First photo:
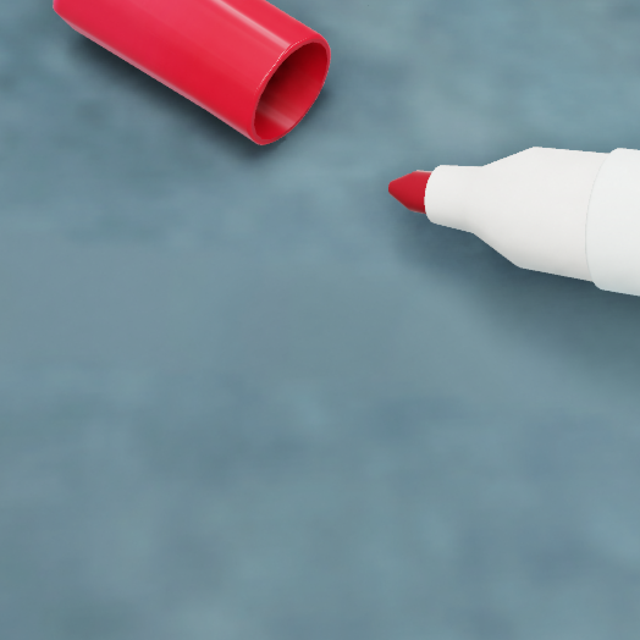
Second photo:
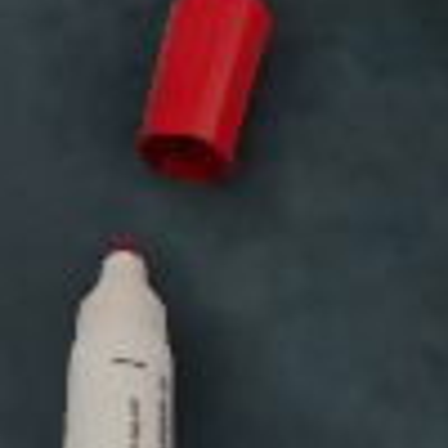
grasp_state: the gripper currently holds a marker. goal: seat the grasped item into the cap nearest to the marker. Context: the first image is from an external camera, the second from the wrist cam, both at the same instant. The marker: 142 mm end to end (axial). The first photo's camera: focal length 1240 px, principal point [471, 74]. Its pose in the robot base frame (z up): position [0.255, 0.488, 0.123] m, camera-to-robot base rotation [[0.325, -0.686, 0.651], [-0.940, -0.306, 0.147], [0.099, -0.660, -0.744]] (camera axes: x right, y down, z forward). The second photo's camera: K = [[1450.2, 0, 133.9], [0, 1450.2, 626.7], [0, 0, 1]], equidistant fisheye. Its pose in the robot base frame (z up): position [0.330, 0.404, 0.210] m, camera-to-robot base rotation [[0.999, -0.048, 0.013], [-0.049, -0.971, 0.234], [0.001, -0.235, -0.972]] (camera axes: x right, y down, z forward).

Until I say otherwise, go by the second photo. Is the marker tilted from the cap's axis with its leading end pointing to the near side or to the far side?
Far side

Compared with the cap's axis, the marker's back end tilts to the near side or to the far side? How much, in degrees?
Near side, 23°

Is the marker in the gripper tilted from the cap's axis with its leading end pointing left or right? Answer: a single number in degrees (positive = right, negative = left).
-9

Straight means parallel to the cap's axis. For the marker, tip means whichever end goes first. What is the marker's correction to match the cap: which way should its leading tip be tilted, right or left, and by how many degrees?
Right, 9 degrees

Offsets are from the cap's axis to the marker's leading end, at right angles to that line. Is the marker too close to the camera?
Yes.
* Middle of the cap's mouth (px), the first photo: [291, 91]
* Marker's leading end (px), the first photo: [391, 187]
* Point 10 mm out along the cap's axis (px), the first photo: [356, 132]
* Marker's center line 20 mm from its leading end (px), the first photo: [556, 210]
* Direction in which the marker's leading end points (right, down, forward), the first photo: [-0.89, -0.08, 0.45]
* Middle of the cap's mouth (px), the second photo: [182, 157]
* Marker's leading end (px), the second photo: [124, 243]
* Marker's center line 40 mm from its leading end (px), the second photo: [118, 430]
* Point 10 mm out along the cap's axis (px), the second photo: [168, 208]
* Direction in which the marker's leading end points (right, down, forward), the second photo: [0.01, -0.82, 0.58]
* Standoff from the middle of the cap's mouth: 19.0 mm
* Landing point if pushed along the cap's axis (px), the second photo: [151, 144]
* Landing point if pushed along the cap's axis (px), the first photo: [262, 104]

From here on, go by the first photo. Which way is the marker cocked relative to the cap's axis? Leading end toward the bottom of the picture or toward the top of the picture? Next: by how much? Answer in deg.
Down, 21°

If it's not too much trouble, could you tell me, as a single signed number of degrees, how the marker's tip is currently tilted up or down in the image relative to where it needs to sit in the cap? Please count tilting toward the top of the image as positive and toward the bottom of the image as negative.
-21°
